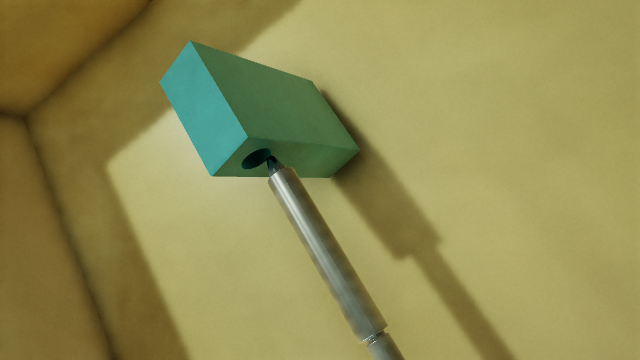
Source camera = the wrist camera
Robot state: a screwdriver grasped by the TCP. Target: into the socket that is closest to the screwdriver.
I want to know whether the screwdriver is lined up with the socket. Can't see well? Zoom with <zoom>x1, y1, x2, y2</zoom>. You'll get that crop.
<zoom>220, 100, 340, 220</zoom>
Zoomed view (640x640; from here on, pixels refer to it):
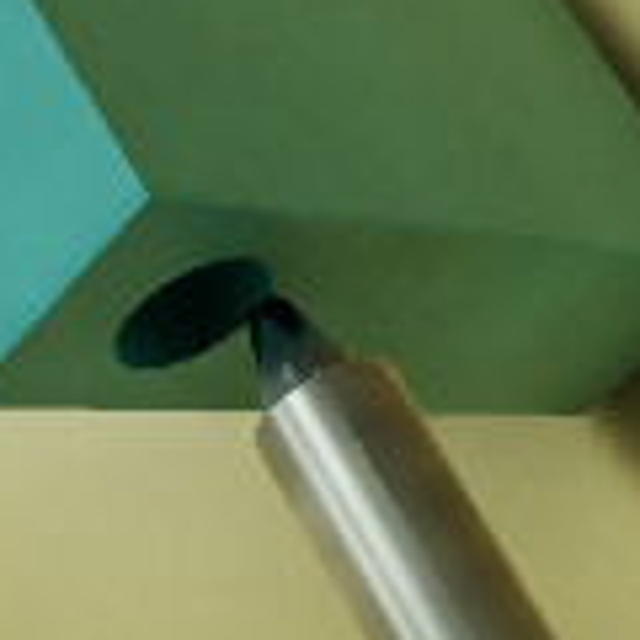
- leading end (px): [261, 300]
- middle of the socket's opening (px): [194, 314]
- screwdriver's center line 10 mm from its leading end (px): [350, 450]
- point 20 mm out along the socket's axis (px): [381, 629]
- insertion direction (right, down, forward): [-0.51, -0.79, 0.33]
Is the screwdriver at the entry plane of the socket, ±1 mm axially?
yes
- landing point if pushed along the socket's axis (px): [259, 296]
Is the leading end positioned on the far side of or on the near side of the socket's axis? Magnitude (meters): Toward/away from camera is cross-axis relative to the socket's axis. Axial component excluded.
0.0021 m to the far side
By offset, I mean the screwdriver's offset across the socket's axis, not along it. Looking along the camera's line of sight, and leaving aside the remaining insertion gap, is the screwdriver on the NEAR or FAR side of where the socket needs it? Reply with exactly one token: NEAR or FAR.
FAR
